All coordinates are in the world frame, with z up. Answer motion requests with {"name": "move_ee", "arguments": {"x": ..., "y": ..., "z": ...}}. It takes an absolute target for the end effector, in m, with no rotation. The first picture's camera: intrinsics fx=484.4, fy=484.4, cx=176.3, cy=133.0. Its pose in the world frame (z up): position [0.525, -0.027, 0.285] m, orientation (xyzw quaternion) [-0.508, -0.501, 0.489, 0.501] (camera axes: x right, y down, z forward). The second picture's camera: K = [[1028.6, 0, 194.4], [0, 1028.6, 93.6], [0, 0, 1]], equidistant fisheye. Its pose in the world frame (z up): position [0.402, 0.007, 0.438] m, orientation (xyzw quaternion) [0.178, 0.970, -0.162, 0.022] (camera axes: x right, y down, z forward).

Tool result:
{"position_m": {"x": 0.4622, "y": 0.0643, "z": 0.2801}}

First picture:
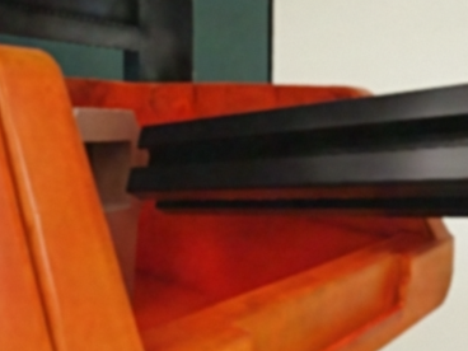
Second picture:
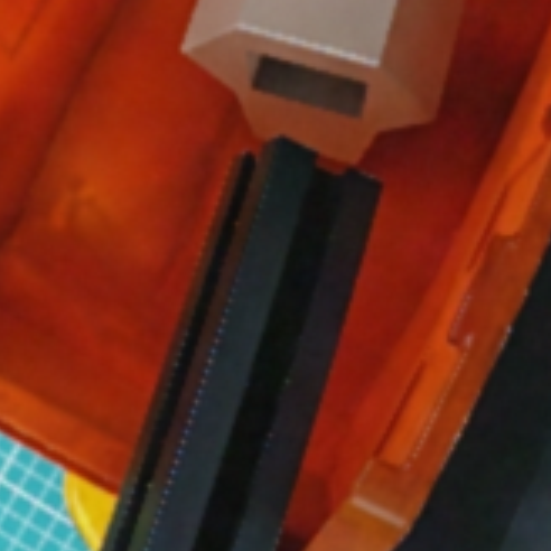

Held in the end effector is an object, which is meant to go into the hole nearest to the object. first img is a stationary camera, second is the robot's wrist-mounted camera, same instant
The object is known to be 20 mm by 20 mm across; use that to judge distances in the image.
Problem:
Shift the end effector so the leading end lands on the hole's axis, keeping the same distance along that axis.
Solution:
{"name": "move_ee", "arguments": {"x": 0.4656, "y": 0.0616, "z": 0.2779}}
